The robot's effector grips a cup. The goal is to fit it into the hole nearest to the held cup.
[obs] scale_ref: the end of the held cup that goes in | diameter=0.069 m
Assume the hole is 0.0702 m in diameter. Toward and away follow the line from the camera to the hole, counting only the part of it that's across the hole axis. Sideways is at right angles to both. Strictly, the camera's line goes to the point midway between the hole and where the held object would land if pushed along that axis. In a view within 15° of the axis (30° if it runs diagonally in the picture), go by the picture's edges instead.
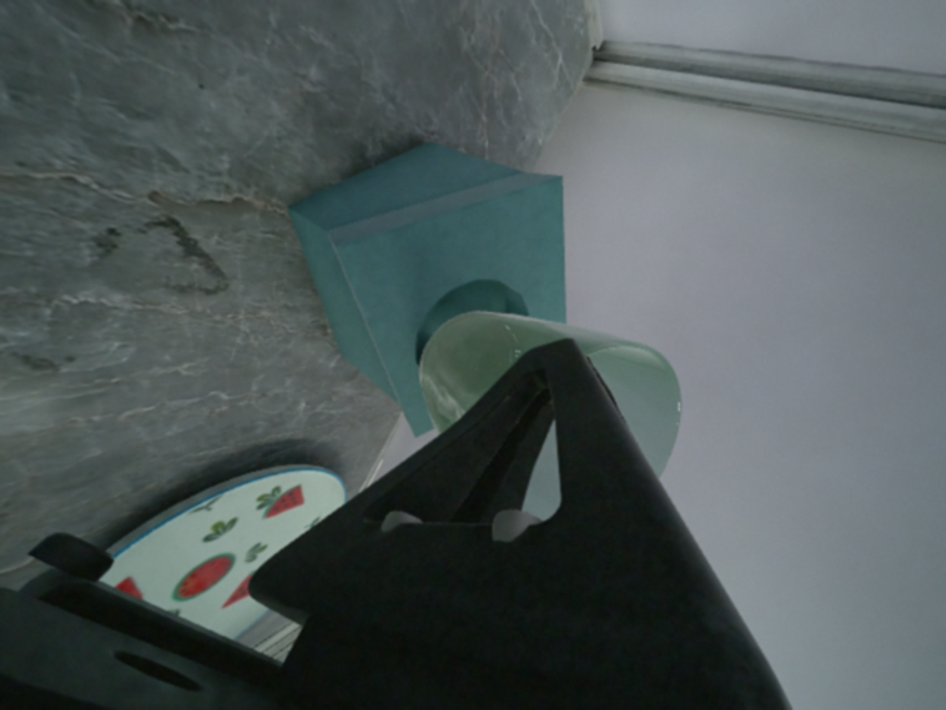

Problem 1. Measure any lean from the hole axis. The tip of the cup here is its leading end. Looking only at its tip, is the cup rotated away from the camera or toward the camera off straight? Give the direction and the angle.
Away from the camera, 7.3°

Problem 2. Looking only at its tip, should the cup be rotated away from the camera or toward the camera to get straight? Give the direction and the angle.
Toward the camera, 7.3°

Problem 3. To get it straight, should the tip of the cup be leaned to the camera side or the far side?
Lean it 7.3° to the camera side.

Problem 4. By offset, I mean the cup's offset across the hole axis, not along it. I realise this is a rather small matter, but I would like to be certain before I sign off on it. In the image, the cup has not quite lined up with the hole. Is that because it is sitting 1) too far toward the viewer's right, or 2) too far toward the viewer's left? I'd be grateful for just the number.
2

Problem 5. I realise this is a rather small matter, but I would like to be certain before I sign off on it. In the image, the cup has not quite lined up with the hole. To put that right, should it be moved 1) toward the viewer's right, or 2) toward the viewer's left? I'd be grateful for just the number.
1

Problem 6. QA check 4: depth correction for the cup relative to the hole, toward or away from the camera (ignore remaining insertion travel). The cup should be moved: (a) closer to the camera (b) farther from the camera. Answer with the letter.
a
